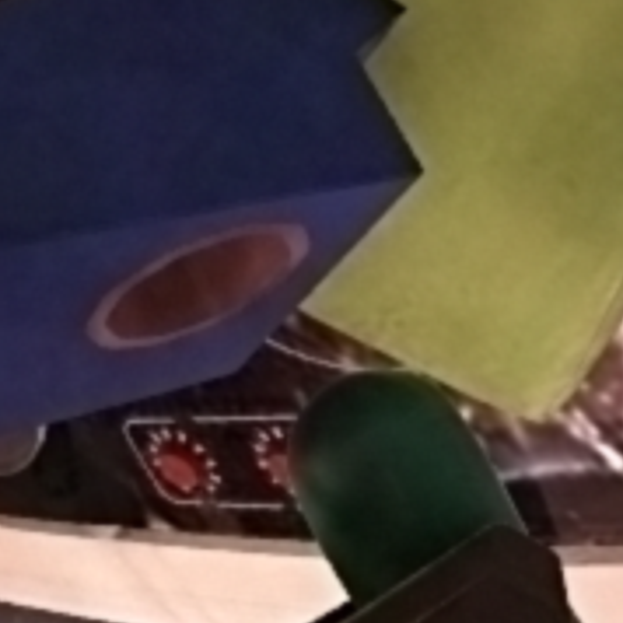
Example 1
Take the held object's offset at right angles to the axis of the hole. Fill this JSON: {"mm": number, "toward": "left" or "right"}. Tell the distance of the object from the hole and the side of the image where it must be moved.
{"mm": 11, "toward": "left"}
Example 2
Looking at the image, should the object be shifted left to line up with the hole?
Yes
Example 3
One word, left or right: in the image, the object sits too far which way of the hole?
right
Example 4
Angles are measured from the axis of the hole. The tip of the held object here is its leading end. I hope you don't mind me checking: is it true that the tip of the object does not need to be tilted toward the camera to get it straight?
Yes
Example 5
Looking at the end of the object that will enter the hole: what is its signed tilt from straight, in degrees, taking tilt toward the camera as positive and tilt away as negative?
3°
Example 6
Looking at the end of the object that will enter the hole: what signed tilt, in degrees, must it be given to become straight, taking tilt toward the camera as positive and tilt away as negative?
-3°
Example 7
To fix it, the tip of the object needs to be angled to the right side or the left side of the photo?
It needs to be angled to the right side.
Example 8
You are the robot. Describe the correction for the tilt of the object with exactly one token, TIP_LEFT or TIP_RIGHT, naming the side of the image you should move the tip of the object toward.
TIP_RIGHT
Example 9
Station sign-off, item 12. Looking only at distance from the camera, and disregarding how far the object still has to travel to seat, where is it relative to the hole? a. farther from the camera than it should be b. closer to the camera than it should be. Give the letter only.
a
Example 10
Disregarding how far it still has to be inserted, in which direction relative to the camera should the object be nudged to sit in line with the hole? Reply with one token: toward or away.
toward
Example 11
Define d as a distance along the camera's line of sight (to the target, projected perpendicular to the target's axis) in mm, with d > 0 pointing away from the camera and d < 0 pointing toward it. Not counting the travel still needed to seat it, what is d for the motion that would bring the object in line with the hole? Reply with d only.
-13
